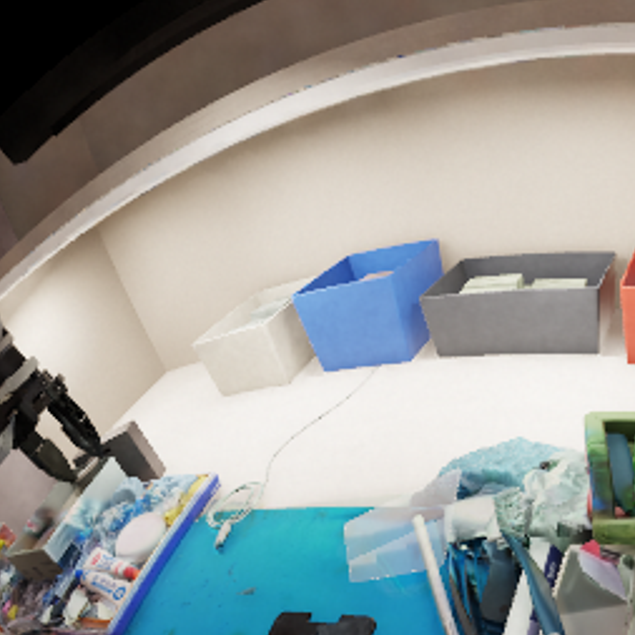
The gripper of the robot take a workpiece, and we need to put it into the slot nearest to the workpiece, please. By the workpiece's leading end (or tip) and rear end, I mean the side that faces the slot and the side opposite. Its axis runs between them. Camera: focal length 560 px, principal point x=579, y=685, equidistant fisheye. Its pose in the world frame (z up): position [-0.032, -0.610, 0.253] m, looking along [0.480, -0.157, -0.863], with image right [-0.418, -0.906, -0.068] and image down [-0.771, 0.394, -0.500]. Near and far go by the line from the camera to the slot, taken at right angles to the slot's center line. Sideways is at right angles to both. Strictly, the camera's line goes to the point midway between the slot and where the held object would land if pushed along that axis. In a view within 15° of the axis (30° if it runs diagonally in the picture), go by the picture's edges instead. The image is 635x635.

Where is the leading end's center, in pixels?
x=91, y=463
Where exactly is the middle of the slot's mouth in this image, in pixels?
x=96, y=456
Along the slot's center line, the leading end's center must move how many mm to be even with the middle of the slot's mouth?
Can't tell exactly at this size: roughly 0 to 35 mm. A closer look would settle it.
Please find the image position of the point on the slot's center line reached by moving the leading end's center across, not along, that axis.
x=84, y=474
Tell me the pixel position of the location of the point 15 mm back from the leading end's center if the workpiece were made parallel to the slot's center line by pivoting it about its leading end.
x=84, y=473
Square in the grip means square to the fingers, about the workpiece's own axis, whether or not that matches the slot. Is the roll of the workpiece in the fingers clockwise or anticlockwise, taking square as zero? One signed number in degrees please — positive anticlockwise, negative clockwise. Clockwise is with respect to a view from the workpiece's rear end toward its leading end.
1
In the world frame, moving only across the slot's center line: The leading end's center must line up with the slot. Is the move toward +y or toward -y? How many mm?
Can't tell exactly from this view: probably between 2.0 mm +y and 17.0 mm +y. A closer look or another angle would help.
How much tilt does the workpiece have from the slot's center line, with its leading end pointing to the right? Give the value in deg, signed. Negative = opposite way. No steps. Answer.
-3
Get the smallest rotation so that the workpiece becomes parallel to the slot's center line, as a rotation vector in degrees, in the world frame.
[0, 1, -7]
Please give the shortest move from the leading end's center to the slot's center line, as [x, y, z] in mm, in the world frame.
[4.5, 15.0, -7.1]
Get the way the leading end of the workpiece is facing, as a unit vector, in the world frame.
[0.99, -0.16, 0.01]
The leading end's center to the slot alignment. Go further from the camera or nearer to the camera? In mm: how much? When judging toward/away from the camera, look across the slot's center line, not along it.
Hard to tell from this view: somewhere between 14.0 mm further and 29.0 mm further. A closer look or another angle would help.
